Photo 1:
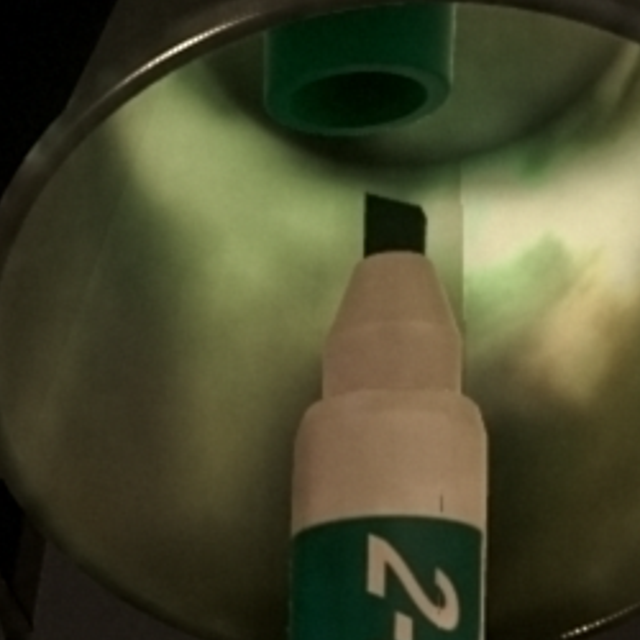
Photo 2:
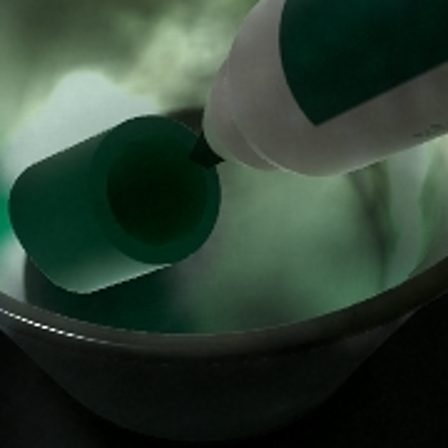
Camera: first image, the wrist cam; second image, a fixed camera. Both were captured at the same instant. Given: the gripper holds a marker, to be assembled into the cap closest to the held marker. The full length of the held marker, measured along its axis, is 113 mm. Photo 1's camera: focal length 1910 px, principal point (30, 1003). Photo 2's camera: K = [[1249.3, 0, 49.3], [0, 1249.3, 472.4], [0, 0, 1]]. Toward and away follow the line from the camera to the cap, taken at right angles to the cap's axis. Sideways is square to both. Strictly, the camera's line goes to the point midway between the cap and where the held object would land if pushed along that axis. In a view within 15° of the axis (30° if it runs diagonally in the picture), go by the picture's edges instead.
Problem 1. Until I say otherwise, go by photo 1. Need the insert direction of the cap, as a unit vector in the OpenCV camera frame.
[0.00, -1.00, -0.07]

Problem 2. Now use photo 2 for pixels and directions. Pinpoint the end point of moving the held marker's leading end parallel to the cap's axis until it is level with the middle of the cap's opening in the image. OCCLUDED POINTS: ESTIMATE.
(164, 163)

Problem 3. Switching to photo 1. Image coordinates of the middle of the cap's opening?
(357, 100)

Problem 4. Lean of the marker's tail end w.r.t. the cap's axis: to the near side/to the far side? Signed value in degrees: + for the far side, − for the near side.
-5

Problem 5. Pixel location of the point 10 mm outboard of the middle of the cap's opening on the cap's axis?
(356, 215)

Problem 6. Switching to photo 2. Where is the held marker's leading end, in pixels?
(204, 147)

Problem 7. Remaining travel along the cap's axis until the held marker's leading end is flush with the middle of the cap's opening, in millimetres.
8.7 mm

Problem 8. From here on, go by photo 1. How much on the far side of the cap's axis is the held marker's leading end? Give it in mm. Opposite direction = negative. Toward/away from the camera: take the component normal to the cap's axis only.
-1.1

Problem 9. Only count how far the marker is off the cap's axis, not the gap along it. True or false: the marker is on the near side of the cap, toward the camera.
True

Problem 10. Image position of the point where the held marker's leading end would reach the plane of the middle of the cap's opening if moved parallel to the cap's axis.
(390, 93)

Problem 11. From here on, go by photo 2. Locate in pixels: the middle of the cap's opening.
(157, 189)

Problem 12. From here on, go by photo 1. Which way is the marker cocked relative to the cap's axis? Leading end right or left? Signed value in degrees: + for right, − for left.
1

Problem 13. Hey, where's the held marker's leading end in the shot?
(389, 194)

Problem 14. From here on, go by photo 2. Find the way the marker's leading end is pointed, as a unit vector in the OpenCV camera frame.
[-0.31, -0.01, 0.95]

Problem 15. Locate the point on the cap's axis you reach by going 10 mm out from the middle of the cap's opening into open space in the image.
(203, 173)

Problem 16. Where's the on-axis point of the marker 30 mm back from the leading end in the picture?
(364, 59)

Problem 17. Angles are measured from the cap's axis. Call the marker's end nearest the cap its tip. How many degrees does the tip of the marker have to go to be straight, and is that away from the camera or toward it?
3°, toward the camera

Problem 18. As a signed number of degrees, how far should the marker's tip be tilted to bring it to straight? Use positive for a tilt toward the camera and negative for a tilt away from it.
+3°
